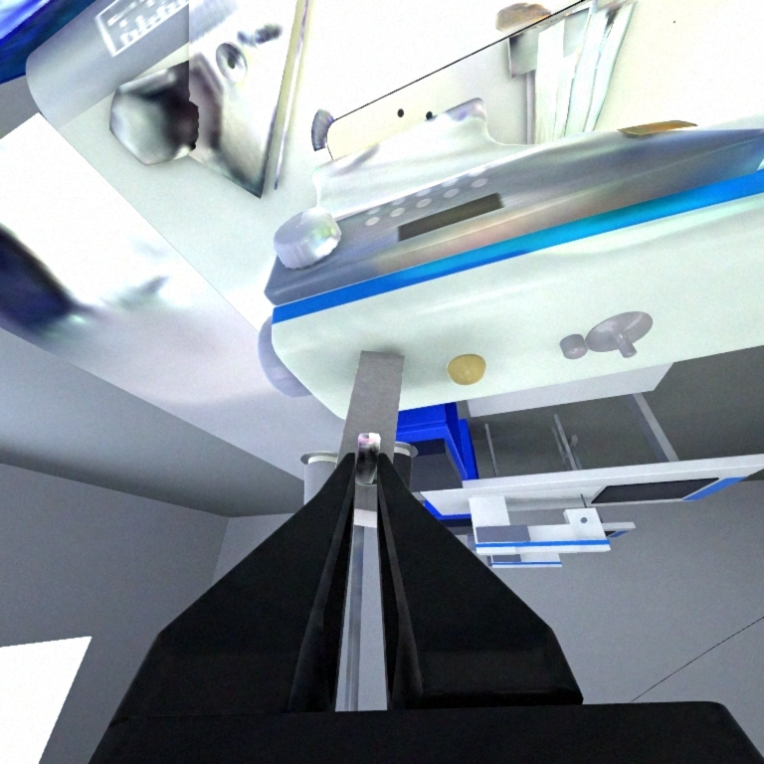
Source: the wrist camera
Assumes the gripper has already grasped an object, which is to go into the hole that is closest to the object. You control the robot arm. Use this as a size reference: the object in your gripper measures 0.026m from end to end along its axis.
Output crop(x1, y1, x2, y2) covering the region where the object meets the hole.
crop(320, 420, 440, 540)
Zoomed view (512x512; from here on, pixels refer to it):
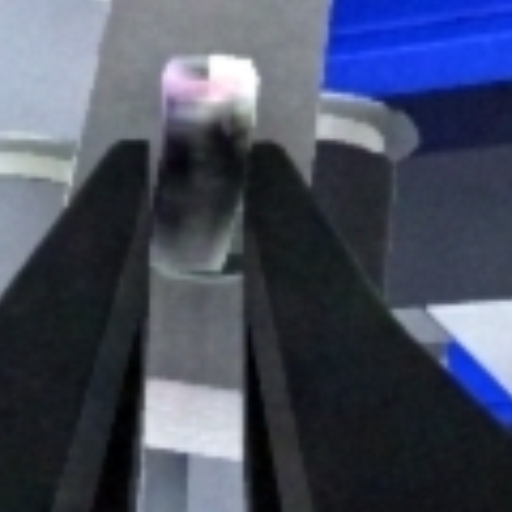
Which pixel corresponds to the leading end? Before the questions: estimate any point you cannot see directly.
[186, 250]
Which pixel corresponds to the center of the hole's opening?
[213, 241]
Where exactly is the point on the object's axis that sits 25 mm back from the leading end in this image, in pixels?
[209, 85]
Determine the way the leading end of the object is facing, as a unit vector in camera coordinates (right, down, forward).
[-0.11, 0.74, 0.66]
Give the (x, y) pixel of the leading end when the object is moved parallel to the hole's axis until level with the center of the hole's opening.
[183, 294]
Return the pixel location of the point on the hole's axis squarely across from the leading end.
[219, 193]
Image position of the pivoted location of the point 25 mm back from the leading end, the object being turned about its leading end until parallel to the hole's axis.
[192, 156]
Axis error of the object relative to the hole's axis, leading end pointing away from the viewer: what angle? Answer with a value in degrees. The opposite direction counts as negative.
-14.4
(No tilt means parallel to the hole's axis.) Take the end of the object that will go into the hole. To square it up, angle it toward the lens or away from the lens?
Away from the lens
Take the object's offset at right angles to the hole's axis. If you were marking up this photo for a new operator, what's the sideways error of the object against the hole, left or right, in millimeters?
Left, 2.6 mm
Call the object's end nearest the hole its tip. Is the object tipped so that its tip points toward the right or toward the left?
Its tip points toward the left.
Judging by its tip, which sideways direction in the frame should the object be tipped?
Right
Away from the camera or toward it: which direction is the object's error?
Toward the camera.
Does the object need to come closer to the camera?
No.
